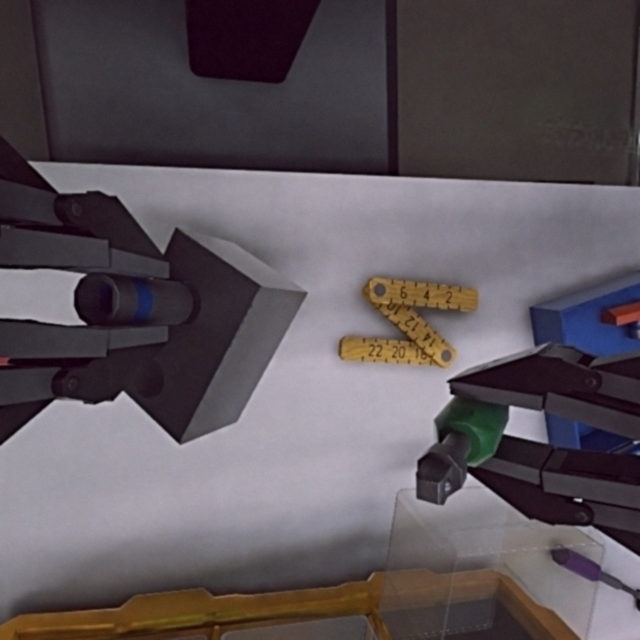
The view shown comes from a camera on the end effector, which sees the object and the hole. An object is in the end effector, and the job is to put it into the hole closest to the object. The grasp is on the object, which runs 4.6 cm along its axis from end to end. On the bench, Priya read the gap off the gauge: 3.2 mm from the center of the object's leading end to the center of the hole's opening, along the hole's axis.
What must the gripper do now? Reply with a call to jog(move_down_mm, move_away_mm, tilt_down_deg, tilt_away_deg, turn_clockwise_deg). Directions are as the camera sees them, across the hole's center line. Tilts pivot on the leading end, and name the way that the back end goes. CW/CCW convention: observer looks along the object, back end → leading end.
jog(0.1, -2.5, 0, 9, 0)

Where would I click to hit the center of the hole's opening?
(183, 303)

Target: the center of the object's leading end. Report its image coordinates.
(174, 303)

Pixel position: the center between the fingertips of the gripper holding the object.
(134, 301)

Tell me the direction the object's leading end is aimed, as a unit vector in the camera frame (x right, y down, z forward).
[0.25, -0.01, 0.97]

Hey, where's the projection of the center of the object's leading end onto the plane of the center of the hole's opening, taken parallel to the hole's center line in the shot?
(179, 303)
